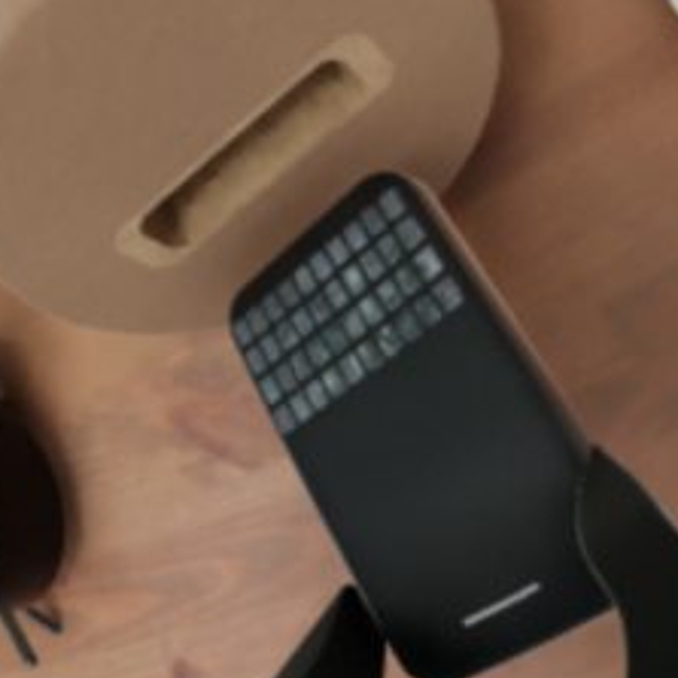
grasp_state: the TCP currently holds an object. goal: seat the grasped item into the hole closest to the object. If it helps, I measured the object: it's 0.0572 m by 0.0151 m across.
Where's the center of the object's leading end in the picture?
[311, 238]
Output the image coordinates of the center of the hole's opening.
[250, 159]
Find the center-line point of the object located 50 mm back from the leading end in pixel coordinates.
[418, 430]
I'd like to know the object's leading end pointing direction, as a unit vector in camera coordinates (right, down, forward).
[-0.46, -0.73, 0.51]
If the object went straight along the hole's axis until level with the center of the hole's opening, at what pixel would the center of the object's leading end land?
[291, 202]
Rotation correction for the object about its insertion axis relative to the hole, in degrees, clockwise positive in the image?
+10
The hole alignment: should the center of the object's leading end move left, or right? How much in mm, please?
Left, 3.9 mm
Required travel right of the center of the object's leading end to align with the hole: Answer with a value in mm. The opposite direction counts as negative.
-3.9
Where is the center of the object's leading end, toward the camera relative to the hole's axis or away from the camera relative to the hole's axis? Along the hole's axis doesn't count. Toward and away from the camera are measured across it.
Away
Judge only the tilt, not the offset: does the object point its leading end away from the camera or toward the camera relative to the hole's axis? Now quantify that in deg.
Toward, 8°
